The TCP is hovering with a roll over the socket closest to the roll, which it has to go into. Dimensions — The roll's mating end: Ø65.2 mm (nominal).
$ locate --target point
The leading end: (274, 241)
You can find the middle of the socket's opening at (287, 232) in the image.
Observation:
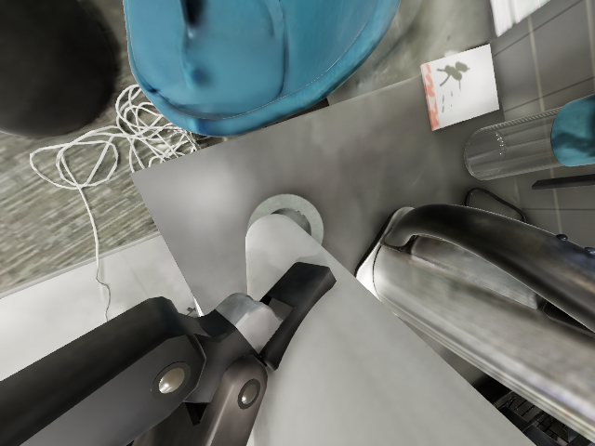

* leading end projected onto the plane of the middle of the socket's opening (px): (272, 237)
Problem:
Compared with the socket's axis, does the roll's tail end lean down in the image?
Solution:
yes
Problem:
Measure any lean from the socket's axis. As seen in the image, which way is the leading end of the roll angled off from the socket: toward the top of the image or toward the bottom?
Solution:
top
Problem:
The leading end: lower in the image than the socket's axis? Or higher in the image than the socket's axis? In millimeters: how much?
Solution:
lower, 5.3 mm
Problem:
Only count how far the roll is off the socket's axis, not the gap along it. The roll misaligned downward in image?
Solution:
Yes
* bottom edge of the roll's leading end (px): (274, 266)
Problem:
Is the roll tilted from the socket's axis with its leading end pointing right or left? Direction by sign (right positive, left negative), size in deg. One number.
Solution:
-4
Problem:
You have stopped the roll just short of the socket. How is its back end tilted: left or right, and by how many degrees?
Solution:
Right, 4°
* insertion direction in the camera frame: [-0.21, -0.09, 0.97]
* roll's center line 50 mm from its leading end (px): (283, 260)
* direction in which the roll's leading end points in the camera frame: [-0.28, -0.25, 0.93]
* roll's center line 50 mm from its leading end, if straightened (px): (279, 251)
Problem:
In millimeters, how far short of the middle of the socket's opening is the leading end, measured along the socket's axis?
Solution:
Can't tell exactly from nearly end-on: roughly 5 to 30 mm. A side view would help.
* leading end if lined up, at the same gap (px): (290, 236)
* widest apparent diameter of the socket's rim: 50 px
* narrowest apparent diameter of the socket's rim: 48 px
